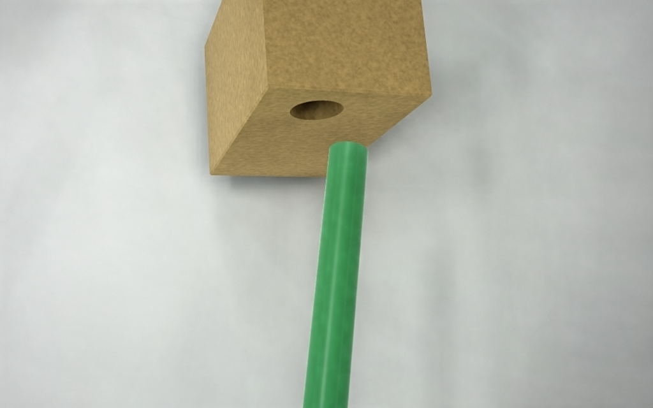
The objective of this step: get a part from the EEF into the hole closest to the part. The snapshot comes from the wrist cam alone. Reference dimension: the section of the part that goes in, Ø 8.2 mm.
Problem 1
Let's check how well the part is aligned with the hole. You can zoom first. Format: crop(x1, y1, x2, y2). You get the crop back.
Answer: crop(200, 0, 450, 250)
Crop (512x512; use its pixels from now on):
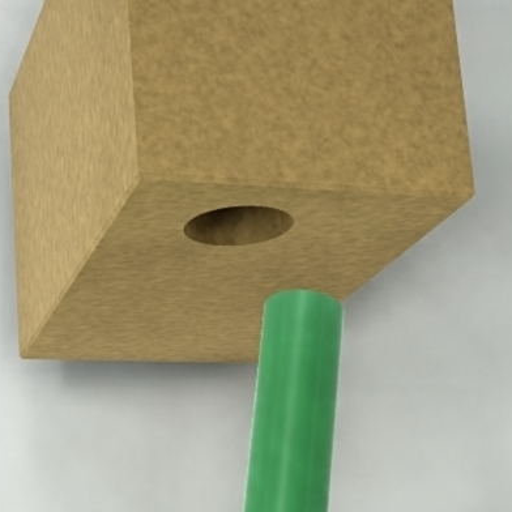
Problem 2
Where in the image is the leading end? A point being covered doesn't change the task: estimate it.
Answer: (304, 309)
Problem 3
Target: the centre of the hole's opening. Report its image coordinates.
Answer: (238, 226)
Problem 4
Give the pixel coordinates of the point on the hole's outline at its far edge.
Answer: (241, 245)
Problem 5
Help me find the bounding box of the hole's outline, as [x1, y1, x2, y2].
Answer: [183, 205, 293, 245]
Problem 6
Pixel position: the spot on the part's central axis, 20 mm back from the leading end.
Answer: (286, 496)
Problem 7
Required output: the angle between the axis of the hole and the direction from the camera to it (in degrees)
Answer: 70 degrees
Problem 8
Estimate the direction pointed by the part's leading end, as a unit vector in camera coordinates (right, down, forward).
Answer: [0.10, -0.91, 0.39]
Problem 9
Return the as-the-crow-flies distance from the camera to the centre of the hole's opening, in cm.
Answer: 15.2 cm
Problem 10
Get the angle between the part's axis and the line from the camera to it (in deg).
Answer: 62 degrees
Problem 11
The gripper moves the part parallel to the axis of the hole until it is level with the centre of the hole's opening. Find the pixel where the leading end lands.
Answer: (294, 196)
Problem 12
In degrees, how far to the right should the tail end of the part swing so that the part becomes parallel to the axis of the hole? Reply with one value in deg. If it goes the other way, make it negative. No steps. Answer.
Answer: 10
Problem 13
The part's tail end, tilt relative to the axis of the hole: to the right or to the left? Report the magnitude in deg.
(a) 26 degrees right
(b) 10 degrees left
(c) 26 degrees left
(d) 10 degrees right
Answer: b
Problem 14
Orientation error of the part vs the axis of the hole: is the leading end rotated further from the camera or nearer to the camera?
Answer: Further
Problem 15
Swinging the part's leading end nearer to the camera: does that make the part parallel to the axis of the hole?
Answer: Yes
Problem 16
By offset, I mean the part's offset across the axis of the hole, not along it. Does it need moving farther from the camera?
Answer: Yes.
